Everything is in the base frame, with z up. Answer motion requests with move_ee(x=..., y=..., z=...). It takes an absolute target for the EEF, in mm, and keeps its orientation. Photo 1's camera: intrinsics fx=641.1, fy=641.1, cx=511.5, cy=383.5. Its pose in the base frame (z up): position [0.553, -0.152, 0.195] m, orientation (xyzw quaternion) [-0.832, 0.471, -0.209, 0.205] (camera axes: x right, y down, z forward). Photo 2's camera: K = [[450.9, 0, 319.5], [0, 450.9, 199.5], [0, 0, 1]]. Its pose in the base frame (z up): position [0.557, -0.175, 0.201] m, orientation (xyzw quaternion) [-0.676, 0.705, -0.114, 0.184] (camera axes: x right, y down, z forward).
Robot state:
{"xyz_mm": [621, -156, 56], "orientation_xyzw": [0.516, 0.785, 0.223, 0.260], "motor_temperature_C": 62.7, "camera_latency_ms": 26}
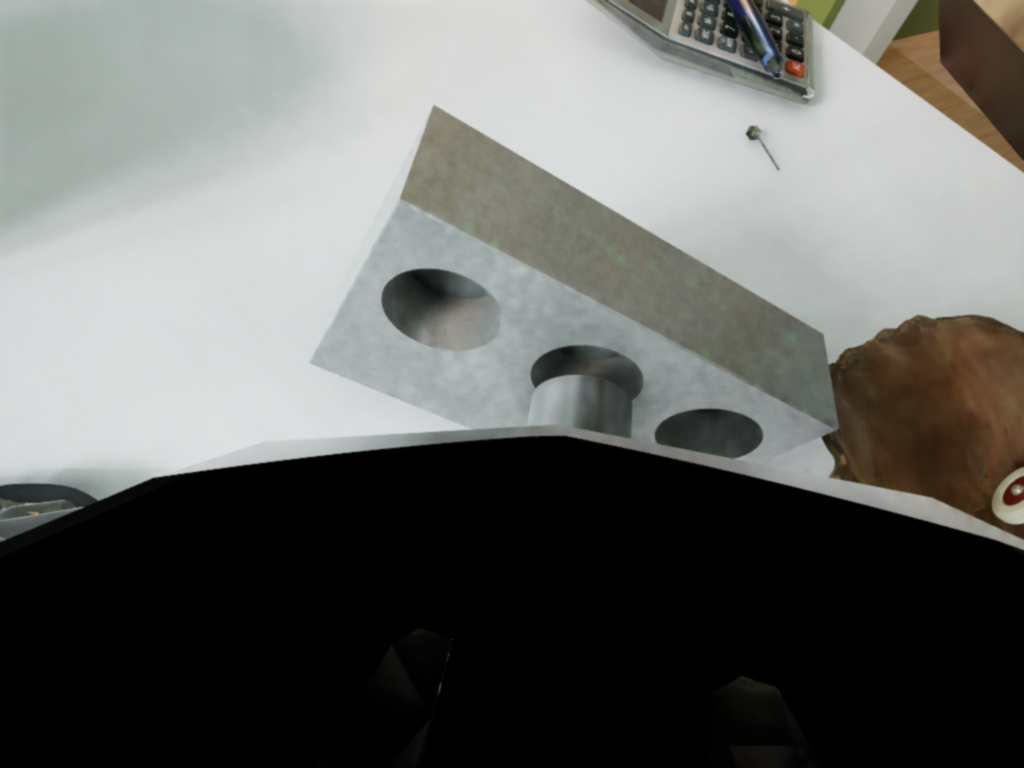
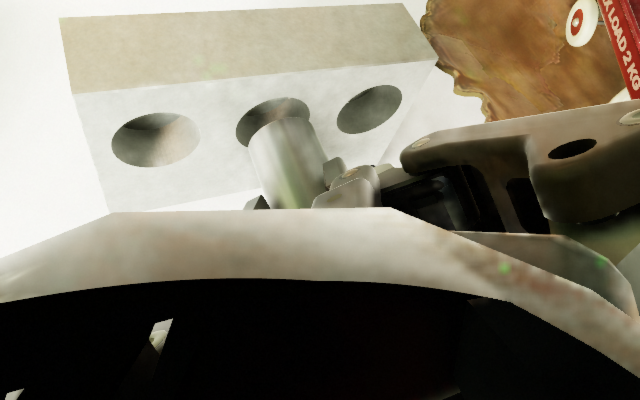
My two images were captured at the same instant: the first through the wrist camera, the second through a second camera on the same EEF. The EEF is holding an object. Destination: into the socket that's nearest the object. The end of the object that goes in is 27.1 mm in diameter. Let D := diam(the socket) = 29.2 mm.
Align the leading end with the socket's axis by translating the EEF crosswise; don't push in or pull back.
move_ee(x=621, y=-155, z=63)
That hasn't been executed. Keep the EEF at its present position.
move_ee(x=621, y=-156, z=56)
